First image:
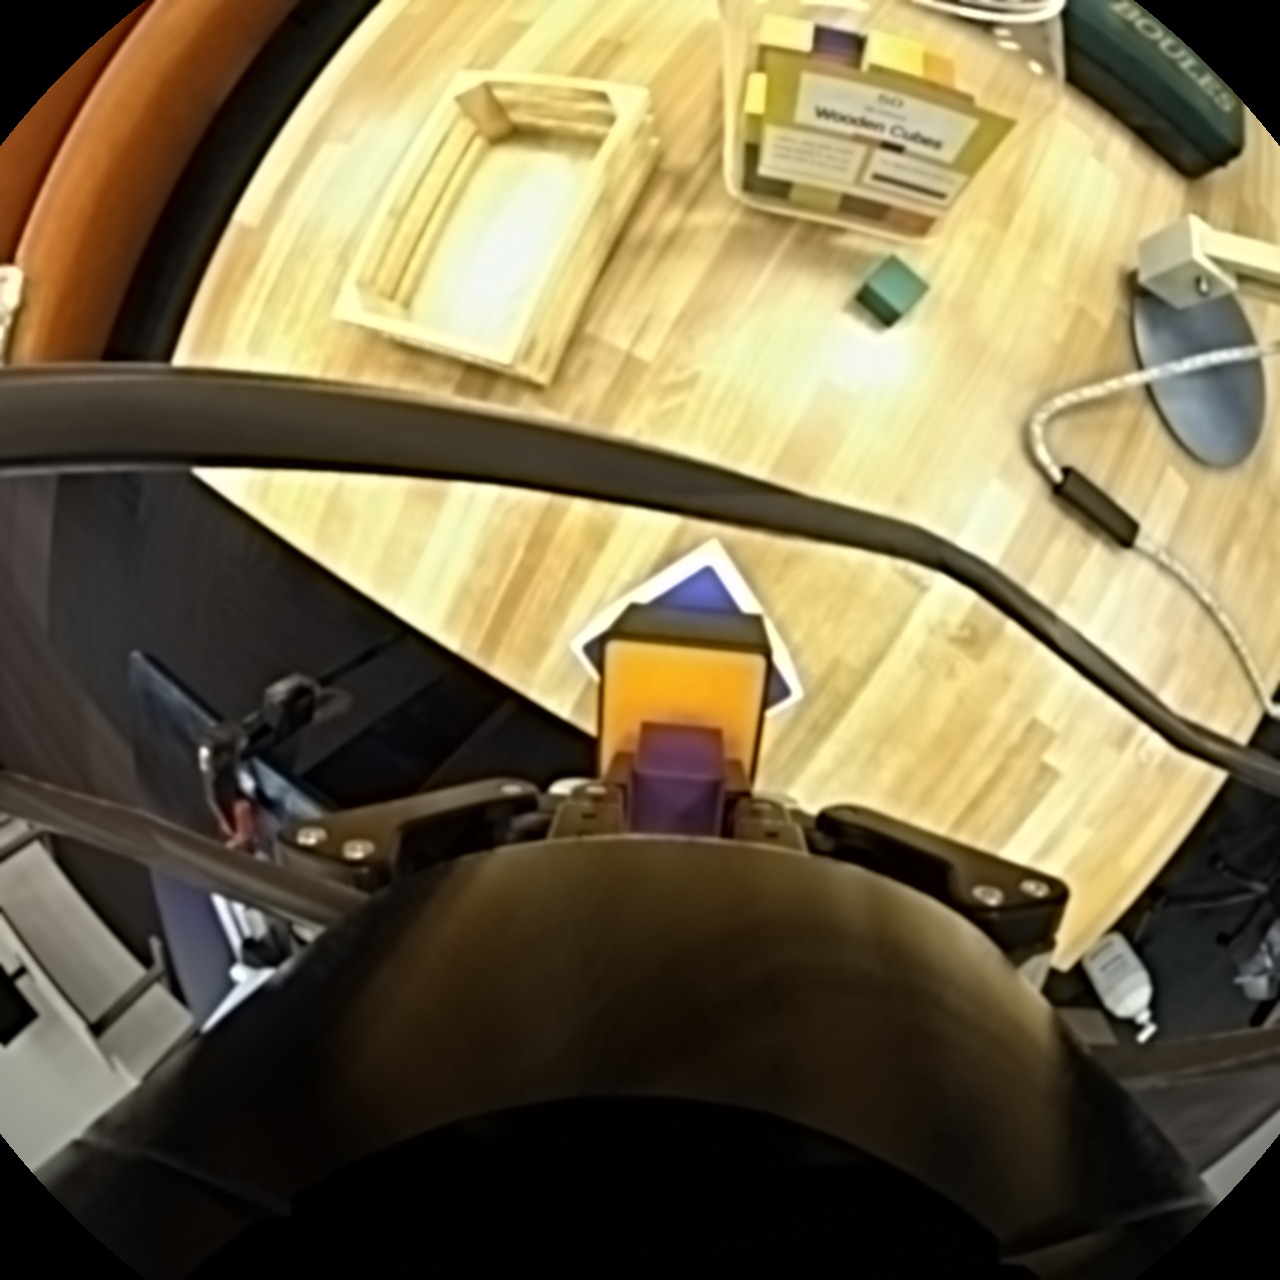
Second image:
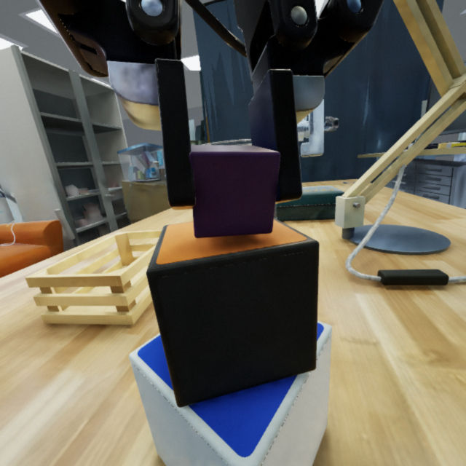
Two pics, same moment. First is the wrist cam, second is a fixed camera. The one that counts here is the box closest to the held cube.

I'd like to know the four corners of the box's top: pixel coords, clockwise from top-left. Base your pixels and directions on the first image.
[599, 632], [775, 649], [752, 803], [594, 784]

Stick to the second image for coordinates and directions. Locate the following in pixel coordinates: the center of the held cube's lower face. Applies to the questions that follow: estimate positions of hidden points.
[228, 221]

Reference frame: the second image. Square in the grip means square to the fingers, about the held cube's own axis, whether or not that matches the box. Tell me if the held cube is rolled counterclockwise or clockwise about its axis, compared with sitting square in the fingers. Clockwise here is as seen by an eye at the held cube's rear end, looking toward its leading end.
Clockwise

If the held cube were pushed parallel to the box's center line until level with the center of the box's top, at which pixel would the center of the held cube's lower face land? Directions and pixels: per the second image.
[229, 236]

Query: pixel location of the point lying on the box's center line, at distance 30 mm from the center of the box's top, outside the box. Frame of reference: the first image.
[670, 765]

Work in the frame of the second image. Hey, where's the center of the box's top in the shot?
[223, 230]

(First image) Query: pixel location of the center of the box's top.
[679, 722]

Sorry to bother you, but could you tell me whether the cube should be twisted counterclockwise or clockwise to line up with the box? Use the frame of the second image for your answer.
Counterclockwise

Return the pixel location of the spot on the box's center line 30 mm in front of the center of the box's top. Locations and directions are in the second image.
[215, 153]

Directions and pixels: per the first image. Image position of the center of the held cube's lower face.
[677, 756]

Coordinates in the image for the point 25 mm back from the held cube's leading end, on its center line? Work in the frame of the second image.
[229, 148]

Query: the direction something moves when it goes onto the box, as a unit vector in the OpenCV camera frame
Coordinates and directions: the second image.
[0.09, 0.95, 0.29]

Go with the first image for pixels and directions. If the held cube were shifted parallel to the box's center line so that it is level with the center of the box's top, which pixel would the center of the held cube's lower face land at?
[679, 748]

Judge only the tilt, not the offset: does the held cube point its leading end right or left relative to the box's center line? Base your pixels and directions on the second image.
Left

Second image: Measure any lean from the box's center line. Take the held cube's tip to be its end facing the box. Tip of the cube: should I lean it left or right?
Right.

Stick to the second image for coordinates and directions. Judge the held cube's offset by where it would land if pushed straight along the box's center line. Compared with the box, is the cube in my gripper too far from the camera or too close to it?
It's too close to the camera.

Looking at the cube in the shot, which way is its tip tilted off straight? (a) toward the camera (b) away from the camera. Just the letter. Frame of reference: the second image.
b

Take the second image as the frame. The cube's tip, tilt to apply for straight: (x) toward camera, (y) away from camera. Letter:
x

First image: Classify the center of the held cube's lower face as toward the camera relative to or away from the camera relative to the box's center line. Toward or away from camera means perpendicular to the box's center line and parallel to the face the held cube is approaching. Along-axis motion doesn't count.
Away

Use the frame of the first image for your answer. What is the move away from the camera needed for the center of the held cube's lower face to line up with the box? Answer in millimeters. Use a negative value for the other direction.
-8.9
